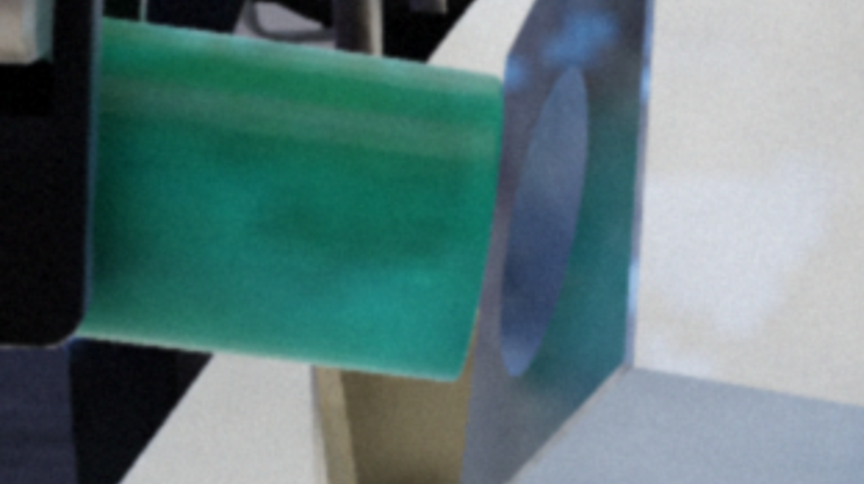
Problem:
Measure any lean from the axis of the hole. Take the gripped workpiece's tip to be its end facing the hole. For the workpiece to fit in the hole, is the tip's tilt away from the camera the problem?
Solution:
No
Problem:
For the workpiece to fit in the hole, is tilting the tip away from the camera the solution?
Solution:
Yes
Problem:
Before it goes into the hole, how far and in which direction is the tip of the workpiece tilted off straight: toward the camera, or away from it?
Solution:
5° toward the camera
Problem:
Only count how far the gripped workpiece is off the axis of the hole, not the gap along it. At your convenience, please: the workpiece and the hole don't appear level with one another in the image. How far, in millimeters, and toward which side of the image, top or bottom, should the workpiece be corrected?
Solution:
Toward the top, 2.0 mm
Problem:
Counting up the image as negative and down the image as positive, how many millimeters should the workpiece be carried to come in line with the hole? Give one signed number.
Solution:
-2.0 mm
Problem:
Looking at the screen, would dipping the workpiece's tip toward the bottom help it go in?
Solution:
Yes
